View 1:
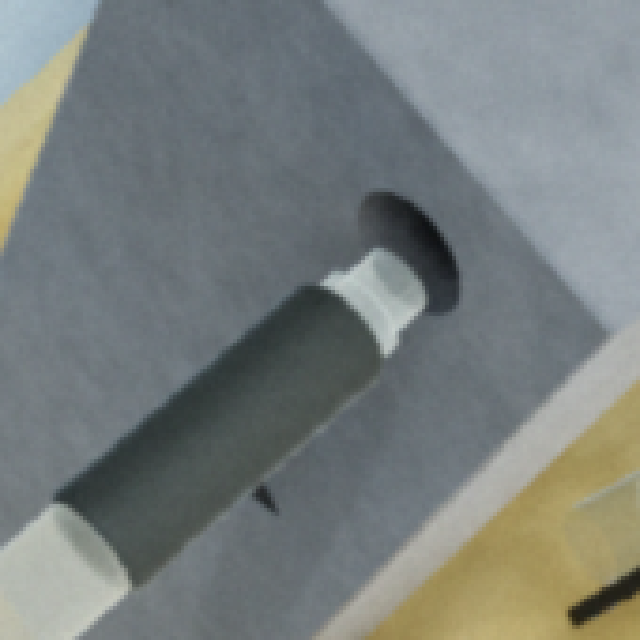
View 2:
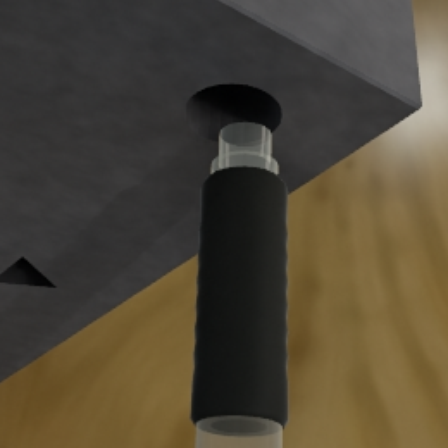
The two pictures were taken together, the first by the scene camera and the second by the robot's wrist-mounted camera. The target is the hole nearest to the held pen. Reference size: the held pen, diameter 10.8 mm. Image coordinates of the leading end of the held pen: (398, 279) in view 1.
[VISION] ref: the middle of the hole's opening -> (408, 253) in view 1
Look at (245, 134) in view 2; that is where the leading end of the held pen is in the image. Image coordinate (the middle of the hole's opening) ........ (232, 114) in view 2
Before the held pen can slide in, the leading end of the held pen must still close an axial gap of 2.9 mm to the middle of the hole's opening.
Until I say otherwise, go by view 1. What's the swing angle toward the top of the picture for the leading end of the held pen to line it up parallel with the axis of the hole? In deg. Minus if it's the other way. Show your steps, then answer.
Leading end at (398, 279)
30 mm back along its center line: (151, 495)
If it were straight, that would be at (138, 460)
The difference has a component of 36.2 px toward the bottom of the picture
At about 11.95 px/mm, that's 36.2 / 11.95 = 3.0 mm
Its rear end leans asin(3.0 / 30) = 6° that way, so its leading end points toward the top of the picture
Final answer: -6
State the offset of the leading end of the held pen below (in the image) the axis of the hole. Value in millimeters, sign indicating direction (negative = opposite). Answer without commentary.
1.4
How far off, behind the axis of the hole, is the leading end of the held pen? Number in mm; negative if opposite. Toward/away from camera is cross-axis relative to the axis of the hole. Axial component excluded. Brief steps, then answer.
View 1: leading end at (398, 279), hole at (408, 253)
View 2: leading end at (245, 134), hole at (232, 114)
Let g be the gap along the axis, d the offset away from view 1's camera, and s the offset downward in view 1
s ≈ 1.4 mm
In view 1 it looks 2.0 mm out along the axis: 0.86 g + 0.51 d = 2.0
In view 2 it looks 1.7 mm across the axis (right is positive): -0.72 d + 0.69 s = 1.7
Solving: g = 2.9 mm, d = -1.0 mm
Final answer: -1.0
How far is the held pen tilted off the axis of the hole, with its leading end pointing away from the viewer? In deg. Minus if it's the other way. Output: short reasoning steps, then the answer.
Leading end at (398, 279)
30 mm back along its center line: (151, 495)
If it were straight, that would be at (138, 460)
The difference has a component of 13.0 px away from the viewer
At about 4.59 px/mm, that's 13.0 / 4.59 = 2.8 mm
Its rear end leans asin(2.8 / 30) = 5° that way, so its leading end points toward the viewer
Final answer: -5
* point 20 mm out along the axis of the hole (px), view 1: (239, 370)
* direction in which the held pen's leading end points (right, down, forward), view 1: [0.74, -0.62, 0.26]
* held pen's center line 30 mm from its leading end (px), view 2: (240, 364)
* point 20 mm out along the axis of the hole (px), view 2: (228, 249)
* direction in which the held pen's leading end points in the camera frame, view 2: [0.04, -0.88, 0.47]
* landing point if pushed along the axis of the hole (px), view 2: (245, 116)
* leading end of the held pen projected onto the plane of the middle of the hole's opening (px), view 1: (422, 263)
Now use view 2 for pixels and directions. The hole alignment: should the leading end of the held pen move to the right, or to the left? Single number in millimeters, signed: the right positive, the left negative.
-1.7
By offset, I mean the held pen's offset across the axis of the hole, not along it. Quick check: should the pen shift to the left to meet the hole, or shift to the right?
It should shift to the left.
